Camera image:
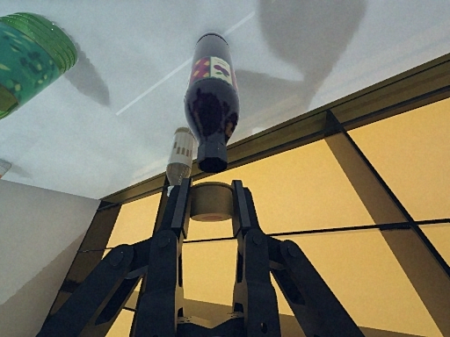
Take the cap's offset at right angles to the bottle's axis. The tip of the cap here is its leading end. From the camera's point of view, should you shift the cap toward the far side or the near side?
The near side
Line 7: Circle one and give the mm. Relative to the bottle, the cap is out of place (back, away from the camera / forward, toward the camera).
Back, away from the camera, 3.5 mm
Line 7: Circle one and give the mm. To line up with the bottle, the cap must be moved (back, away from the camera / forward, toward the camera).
Forward, toward the camera, 3.5 mm
